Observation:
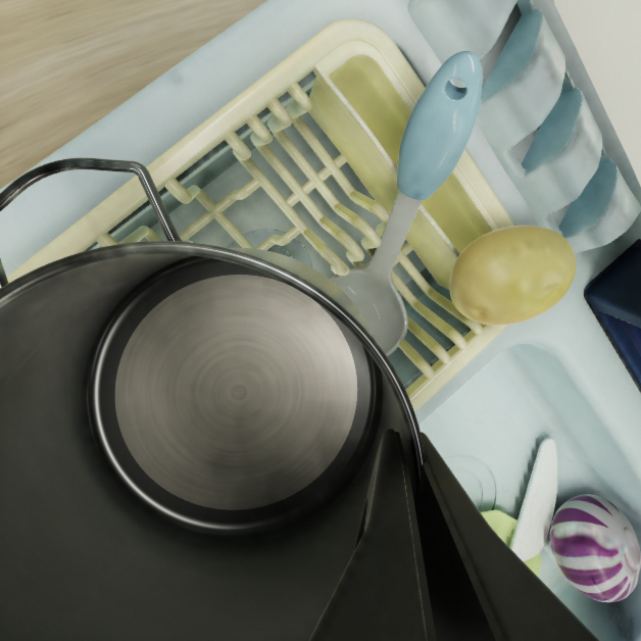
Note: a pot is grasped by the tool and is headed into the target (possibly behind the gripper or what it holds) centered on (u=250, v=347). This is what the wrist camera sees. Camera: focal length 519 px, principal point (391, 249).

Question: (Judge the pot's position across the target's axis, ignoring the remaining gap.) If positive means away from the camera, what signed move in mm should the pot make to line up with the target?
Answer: -8 mm
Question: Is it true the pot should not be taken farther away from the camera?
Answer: Yes
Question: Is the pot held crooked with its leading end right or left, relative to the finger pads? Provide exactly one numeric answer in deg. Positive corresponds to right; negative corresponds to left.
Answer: -1
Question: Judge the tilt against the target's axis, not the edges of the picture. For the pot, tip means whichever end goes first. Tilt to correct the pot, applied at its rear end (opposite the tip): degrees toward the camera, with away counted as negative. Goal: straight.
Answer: -11°
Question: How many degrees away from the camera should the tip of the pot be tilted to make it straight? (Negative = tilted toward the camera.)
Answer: -11°
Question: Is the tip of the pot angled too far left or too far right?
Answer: Too far right
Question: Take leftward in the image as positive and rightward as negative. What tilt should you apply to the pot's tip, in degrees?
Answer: 12°
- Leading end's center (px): (239, 392)
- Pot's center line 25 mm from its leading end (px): (221, 419)
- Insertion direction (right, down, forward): [-0.32, -0.19, 0.93]
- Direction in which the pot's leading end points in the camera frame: [-0.10, -0.01, 0.99]
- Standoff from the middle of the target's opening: 15 mm
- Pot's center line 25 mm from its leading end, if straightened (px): (243, 433)
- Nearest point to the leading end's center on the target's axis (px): (253, 365)
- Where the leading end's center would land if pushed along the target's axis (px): (237, 372)
